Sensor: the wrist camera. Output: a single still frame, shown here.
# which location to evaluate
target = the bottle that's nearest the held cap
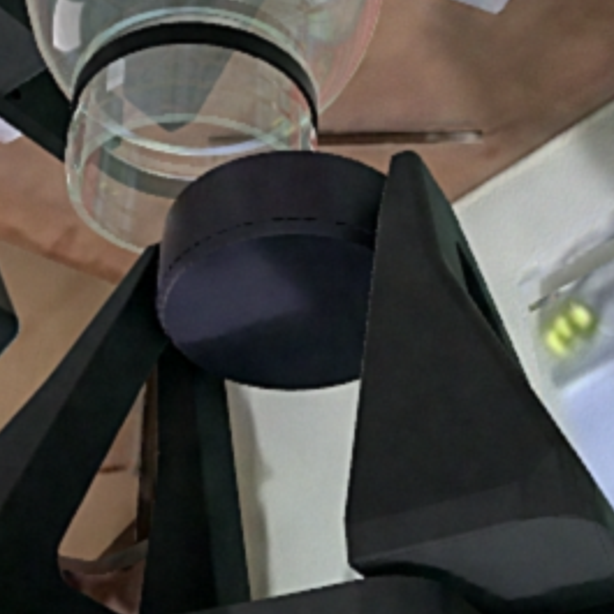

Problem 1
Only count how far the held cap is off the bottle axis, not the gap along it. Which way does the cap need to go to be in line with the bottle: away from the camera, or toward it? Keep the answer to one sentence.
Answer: It needs to go toward the camera.

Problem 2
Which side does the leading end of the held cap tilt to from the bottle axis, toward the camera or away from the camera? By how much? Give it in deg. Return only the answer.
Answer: 7.1° away
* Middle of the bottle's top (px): (189, 195)
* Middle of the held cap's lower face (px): (293, 244)
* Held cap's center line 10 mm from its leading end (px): (293, 297)
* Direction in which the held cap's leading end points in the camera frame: [-0.02, -0.73, 0.68]
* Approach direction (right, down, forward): [-0.01, -0.81, 0.59]
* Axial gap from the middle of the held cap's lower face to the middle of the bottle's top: 6 mm
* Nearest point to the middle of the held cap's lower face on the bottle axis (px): (187, 229)
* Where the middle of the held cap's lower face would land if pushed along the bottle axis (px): (292, 209)
